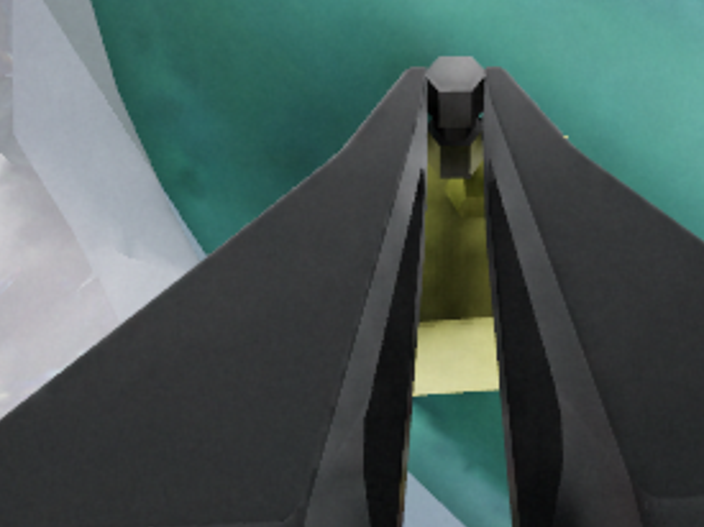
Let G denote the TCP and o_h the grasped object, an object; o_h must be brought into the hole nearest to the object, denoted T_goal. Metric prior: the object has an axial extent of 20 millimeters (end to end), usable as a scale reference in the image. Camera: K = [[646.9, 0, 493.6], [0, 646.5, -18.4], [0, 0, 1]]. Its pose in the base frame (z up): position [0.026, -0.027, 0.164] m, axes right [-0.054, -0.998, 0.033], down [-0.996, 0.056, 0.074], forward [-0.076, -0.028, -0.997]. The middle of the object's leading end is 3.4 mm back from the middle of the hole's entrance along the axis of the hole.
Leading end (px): (454, 161)
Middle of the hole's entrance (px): (481, 186)
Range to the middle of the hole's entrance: 11.7 cm
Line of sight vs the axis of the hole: 34°
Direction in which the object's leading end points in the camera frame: [-0.04, 0.86, 0.51]
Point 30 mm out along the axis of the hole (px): (473, 66)
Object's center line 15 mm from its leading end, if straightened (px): (448, 104)
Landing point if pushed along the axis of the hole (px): (455, 172)
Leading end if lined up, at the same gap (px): (480, 175)

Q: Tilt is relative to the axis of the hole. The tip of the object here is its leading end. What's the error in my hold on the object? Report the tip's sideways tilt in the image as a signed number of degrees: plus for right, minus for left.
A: -4°

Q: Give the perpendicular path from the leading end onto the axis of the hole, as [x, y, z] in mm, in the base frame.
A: [-1.8, -4.4, 2.6]

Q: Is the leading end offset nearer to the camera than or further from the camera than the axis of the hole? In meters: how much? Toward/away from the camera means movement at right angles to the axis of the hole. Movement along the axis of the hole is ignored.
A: 0.0034 m further

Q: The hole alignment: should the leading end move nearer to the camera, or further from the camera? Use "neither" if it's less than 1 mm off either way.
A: Nearer

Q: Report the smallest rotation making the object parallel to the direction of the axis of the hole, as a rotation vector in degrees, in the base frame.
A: [-2, -8, 3]

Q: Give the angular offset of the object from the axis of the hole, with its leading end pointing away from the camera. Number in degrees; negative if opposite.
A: -8

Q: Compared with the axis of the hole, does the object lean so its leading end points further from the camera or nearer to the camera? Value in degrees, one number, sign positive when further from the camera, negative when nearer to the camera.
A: -8

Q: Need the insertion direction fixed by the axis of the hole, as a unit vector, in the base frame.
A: [-0.82, 0.00, -0.57]
